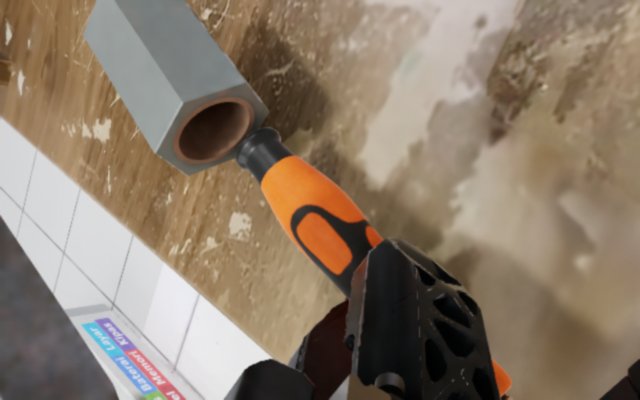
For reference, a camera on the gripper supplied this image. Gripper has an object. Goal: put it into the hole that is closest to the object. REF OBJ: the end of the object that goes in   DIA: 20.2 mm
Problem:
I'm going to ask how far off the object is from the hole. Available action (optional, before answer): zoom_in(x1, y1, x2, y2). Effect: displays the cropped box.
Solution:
zoom_in(110, 80, 380, 350)
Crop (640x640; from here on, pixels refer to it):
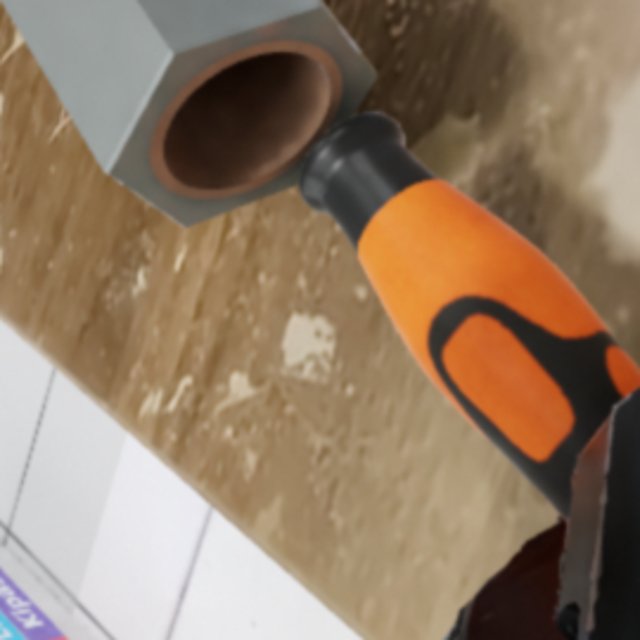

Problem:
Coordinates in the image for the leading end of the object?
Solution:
(341,151)

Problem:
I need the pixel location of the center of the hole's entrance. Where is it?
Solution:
(249,123)

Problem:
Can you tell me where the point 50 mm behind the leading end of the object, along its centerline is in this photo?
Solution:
(588,429)

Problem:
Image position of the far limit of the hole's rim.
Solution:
(281,165)

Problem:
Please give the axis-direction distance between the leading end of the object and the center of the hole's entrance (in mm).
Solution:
3.0 mm

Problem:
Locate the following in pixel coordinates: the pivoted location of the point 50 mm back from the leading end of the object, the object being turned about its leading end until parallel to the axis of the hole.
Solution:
(557,451)

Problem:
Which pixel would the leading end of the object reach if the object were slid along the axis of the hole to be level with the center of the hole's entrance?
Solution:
(330,135)

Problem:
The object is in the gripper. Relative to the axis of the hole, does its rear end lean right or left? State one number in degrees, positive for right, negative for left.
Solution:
+5

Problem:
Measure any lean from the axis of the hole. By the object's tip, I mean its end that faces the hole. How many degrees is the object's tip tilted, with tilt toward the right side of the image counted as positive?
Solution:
-5°

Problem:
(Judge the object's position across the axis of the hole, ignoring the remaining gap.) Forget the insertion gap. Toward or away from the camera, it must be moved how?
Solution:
Toward the camera
